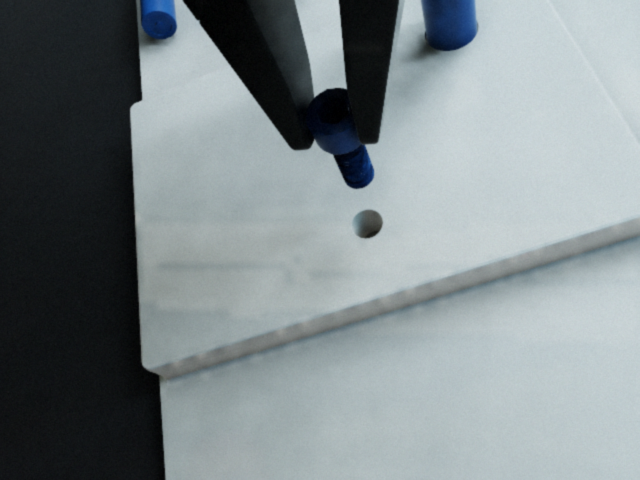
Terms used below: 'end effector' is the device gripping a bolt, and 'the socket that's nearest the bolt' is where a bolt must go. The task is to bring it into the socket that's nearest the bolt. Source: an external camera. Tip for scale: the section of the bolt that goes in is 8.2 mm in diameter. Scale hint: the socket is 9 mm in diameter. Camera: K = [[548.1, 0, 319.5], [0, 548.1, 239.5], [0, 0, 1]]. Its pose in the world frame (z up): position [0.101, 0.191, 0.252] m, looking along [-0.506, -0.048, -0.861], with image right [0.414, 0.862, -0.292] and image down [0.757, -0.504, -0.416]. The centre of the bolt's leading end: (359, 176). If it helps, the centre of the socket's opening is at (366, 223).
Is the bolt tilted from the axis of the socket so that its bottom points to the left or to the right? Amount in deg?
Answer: left, 1.1°

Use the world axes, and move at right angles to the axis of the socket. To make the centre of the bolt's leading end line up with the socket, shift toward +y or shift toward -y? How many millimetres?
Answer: -y, 4.2 mm
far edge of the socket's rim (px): (361, 211)
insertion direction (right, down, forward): [0.29, 0.42, 0.86]
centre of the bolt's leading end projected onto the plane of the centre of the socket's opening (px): (373, 206)

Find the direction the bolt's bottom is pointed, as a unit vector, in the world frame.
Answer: [-0.04, -0.02, -1.00]
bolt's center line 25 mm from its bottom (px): (337, 120)

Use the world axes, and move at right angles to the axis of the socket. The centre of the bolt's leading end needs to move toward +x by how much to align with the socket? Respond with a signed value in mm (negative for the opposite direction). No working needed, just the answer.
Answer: +3.9
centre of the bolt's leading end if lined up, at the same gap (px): (352, 194)

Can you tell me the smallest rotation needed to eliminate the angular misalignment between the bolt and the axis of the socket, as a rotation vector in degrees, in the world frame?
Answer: [1, -2, 0]
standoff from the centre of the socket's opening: 17.1 mm

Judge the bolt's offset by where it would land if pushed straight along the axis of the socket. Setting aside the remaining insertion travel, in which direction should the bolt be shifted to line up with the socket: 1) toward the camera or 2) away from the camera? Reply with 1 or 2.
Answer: 1

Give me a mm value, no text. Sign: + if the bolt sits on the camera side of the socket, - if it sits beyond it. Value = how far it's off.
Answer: -4.3
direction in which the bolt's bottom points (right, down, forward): [0.26, 0.40, 0.88]
